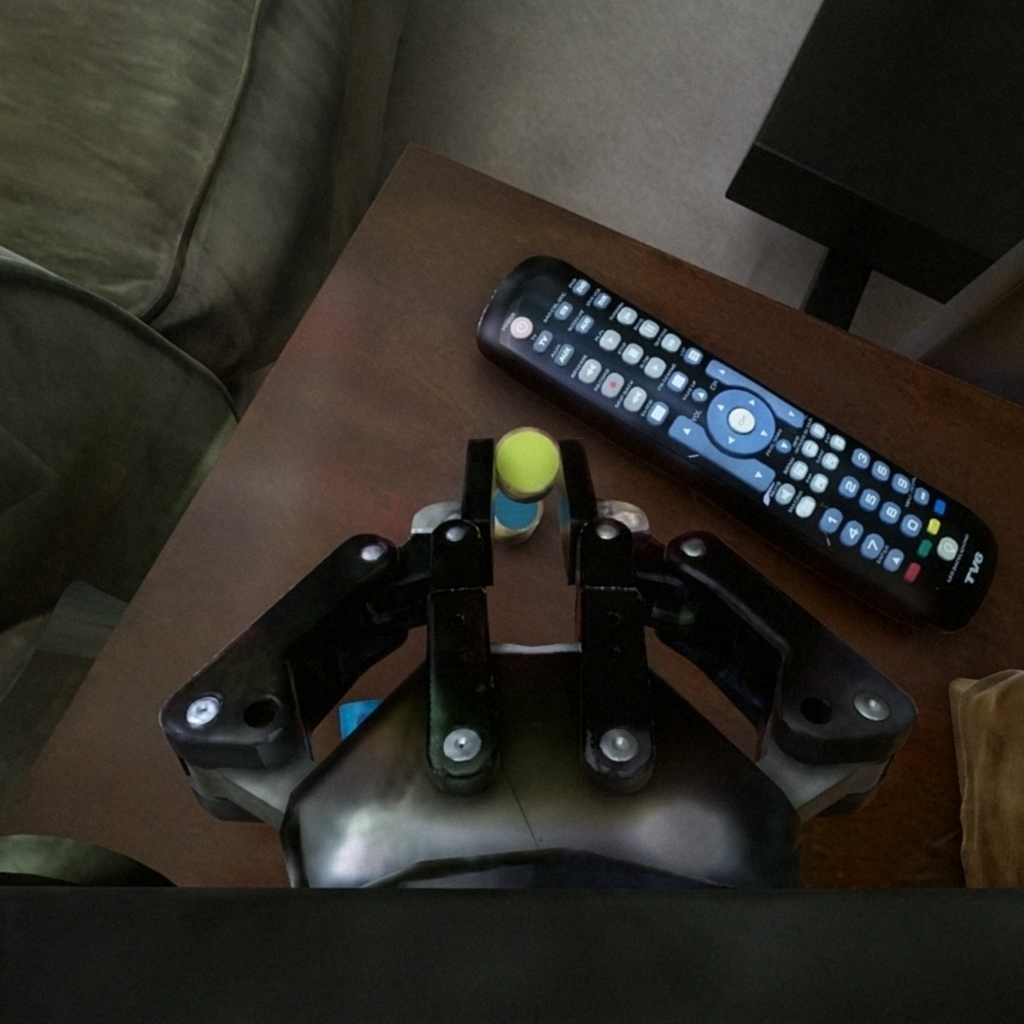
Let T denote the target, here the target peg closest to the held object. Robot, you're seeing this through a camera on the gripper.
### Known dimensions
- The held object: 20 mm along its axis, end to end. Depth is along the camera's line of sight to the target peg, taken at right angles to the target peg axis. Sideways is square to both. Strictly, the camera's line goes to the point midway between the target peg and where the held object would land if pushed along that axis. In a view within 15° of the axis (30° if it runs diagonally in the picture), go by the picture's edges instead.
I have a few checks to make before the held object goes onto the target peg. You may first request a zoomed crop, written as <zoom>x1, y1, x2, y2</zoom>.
<zoom>440, 420, 620, 600</zoom>
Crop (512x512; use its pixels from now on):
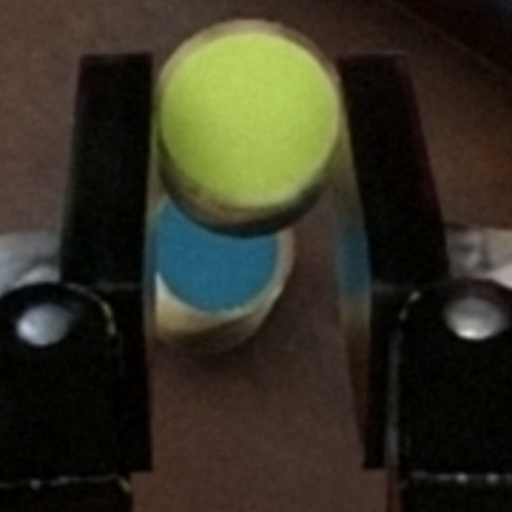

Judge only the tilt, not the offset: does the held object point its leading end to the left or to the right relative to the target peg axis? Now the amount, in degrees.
Right, 3°

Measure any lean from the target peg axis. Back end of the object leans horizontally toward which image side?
Left

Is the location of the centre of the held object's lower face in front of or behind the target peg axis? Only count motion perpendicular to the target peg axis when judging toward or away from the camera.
In front

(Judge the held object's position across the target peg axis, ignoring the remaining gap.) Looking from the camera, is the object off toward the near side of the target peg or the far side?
Near side

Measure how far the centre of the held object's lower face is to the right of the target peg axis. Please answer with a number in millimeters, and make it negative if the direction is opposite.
-1.5

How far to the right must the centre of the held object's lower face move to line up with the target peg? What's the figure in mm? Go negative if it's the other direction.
1.5

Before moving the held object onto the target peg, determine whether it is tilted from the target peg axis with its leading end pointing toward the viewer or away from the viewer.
Away

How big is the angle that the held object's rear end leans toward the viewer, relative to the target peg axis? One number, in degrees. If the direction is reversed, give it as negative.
12
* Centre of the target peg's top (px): [221, 239]
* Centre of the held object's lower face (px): [244, 152]
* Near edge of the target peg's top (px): [192, 306]
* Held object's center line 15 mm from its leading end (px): [247, 121]
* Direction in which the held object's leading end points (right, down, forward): [0.00, 0.15, 0.99]
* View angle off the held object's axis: 11°
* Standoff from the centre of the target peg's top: 34.9 mm
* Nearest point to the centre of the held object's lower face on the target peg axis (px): [268, 133]
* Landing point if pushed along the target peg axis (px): [200, 256]
